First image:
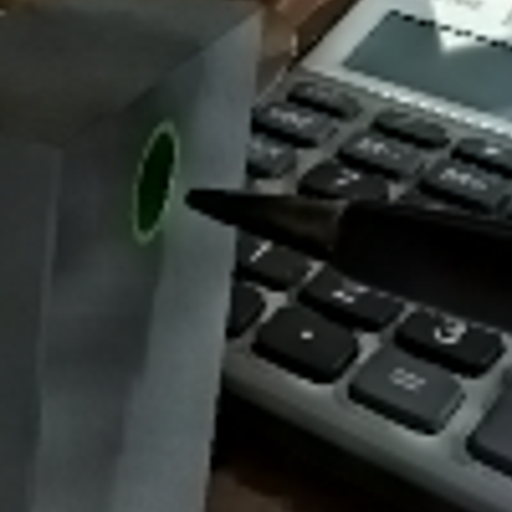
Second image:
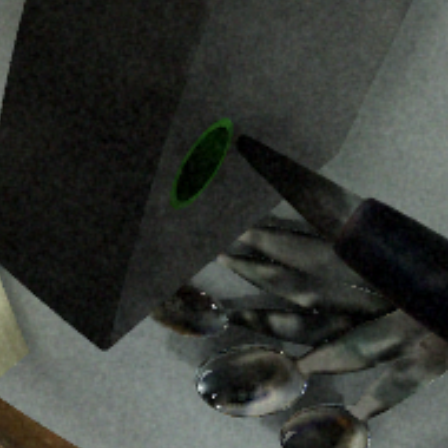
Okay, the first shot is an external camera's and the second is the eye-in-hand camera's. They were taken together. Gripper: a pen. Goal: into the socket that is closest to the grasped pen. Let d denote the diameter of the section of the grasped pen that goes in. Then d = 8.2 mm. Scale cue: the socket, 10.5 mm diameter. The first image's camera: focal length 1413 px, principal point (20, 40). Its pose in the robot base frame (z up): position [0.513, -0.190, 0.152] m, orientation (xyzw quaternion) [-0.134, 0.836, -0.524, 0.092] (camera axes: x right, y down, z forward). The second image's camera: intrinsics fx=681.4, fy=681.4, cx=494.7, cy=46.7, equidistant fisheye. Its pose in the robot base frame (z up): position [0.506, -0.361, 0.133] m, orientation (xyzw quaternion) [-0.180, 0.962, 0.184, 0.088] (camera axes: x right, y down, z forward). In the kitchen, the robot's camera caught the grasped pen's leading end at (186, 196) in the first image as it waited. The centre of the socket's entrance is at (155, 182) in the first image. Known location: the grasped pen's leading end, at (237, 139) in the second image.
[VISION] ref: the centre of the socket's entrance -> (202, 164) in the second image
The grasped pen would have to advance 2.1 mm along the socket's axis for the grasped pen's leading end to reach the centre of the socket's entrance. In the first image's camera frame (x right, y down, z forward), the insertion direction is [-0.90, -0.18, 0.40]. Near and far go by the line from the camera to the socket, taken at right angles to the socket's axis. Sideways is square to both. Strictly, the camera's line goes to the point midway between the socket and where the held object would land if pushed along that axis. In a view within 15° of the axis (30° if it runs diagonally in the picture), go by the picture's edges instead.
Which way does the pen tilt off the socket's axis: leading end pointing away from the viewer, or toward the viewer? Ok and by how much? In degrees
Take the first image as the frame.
Away, 5 degrees
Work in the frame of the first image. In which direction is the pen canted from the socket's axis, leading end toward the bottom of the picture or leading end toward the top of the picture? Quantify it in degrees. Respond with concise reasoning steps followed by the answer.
Leading end at (186, 196)
20 mm back along its center line: (376, 245)
If it were straight, that would be at (380, 241)
The difference has a component of 4.0 px toward the bottom of the picture
At about 10.38 px/mm, that's 4.0 / 10.38 = 0.4 mm
Its rear end leans asin(0.4 / 20) = 1° that way, so its leading end points toward the top of the picture
So: Up, 1 degree
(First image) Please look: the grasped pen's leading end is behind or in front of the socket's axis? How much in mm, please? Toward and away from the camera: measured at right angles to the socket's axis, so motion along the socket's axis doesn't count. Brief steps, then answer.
The first image: leading end at (186, 196), socket at (155, 182)
The second image: leading end at (237, 139), socket at (202, 164)
Let g be the gap along the axis, d the offset away from the first image's camera, and s the offset downward in the first image
s ≈ 0.7 mm
In the first image it looks 3.4 mm out along the axis: 0.96 g + 0.29 d = 3.4
In the second image it looks -4.9 mm across the axis (down is positive): -0.98 d - 0.21 s = -4.9
Solving: g = 2.1 mm, d = 4.9 mm
So: Behind, 4.9 mm
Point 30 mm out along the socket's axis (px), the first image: (461, 252)
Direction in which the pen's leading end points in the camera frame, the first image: [-0.86, -0.18, 0.48]
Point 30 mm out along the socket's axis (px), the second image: (422, 299)
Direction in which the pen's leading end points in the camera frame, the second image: [-0.82, -0.56, 0.05]
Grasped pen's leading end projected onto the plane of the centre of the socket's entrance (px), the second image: (223, 130)
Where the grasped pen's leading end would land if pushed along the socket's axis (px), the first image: (167, 192)
